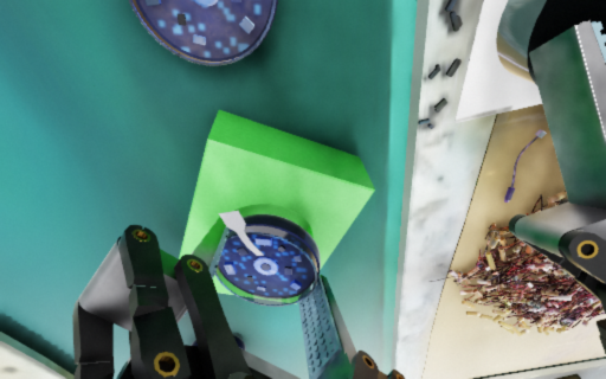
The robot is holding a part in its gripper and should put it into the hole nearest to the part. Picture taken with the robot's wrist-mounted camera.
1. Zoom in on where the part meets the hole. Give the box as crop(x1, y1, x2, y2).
crop(150, 149, 380, 379)
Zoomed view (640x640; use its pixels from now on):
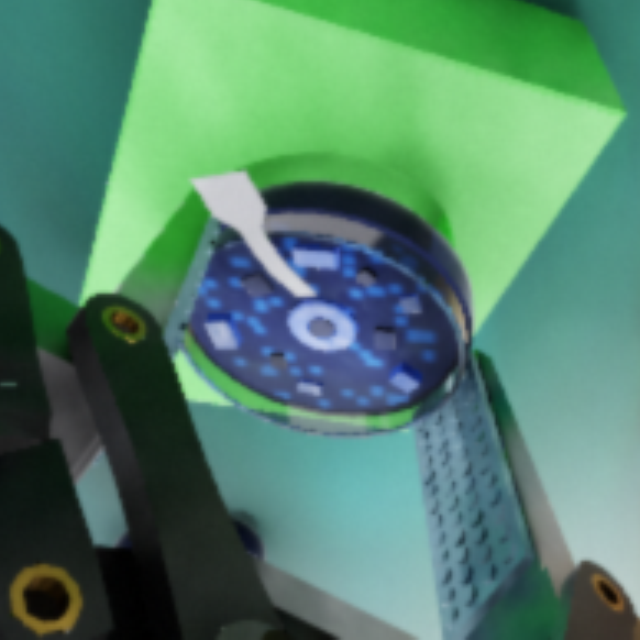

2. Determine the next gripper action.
Tilt the part's rear end 12° to the right and 3° further from the camera, pivoting on its leading end. Move the part 4.7 mm to the left and 1.9 mm further from the camera. Then push it straight in.

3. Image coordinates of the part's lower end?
[337, 277]

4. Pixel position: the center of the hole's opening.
[317, 258]

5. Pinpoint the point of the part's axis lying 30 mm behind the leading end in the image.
[305, 383]

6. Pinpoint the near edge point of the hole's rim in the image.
[317, 152]

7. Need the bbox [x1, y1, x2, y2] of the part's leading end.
[212, 176, 463, 362]

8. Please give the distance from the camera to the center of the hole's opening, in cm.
19.8 cm

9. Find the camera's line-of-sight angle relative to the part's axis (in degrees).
47°

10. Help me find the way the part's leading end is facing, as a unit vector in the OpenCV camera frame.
[0.12, -0.54, 0.83]

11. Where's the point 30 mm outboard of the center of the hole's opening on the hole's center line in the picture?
[314, 363]

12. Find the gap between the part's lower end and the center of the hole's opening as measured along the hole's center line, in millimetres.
7.9 mm

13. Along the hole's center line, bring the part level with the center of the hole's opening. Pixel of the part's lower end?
[337, 252]
